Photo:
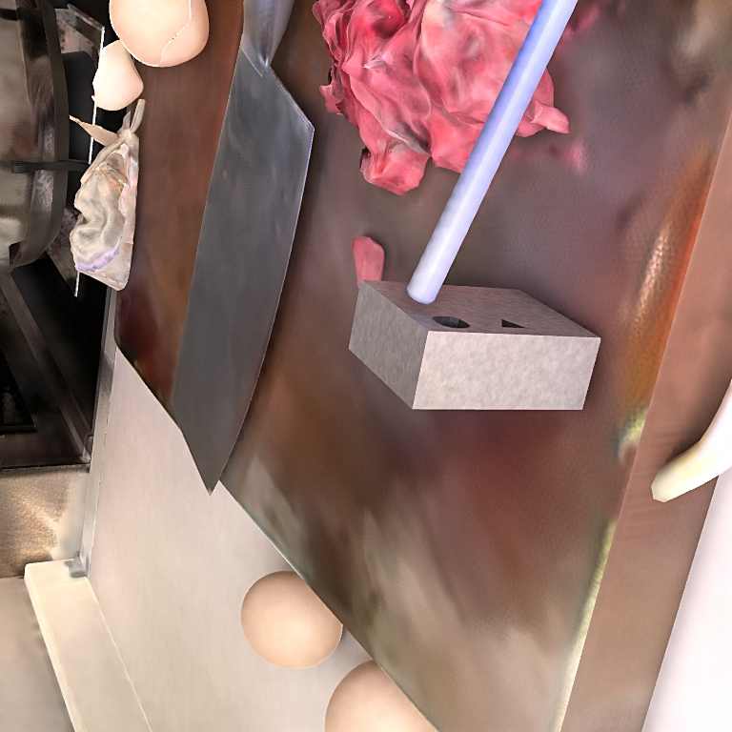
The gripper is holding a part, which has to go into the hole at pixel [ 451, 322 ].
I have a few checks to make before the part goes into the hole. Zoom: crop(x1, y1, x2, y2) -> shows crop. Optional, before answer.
crop(340, 150, 520, 330)
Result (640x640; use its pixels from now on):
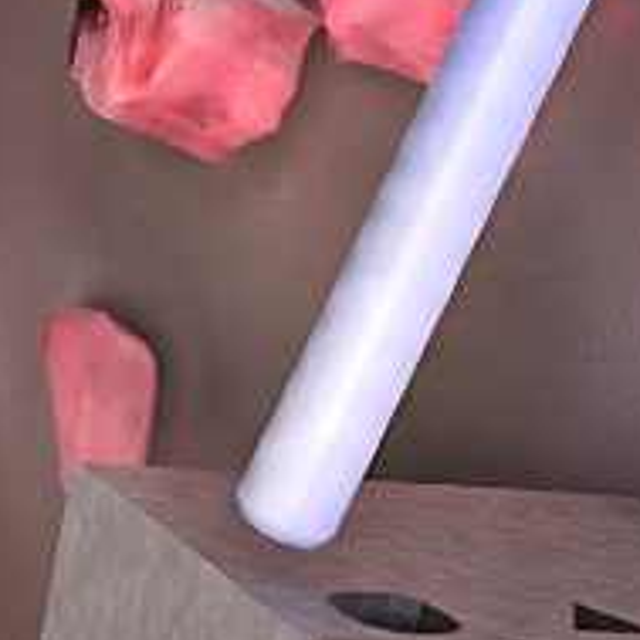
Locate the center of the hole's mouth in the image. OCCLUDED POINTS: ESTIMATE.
[394, 613]
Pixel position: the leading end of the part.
[278, 529]
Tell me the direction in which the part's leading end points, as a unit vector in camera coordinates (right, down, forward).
[-0.40, 0.85, 0.34]
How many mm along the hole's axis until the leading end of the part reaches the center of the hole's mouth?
3.0 mm
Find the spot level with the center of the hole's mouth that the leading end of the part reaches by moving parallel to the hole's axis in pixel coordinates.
[269, 569]
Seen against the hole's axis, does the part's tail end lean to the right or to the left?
right
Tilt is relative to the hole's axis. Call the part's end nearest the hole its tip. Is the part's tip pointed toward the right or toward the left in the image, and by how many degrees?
Toward the left, 14°
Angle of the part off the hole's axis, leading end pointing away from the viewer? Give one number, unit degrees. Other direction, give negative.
1
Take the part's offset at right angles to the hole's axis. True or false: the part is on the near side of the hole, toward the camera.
False
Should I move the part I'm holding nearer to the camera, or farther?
I should move it nearer.
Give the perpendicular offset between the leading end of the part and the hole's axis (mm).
10.2
